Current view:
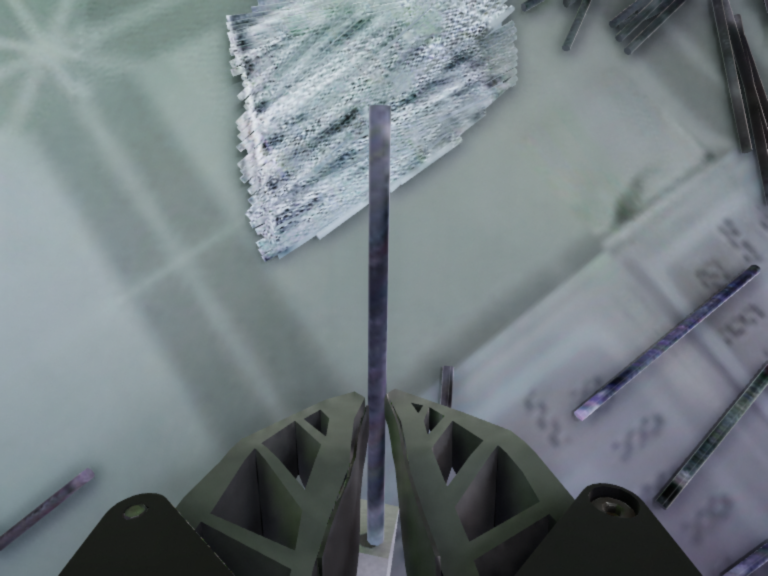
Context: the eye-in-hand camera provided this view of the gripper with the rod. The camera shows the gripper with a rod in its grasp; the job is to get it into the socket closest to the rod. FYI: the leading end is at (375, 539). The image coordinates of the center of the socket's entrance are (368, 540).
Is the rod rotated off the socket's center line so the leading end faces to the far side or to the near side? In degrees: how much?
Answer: far side, 9°

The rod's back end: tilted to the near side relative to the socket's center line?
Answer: yes

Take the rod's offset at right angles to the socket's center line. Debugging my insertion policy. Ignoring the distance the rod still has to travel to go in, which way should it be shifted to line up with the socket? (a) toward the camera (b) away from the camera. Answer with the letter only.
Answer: b

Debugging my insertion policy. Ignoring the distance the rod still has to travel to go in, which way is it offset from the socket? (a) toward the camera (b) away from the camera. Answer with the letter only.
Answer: a

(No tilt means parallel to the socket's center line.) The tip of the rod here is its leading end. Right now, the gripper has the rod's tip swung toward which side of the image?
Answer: Right

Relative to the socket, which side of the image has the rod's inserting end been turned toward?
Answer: Right
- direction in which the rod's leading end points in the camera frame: [-0.01, 0.96, 0.28]
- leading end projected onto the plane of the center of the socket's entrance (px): (374, 547)
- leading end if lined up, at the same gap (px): (369, 531)
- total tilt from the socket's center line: 11°
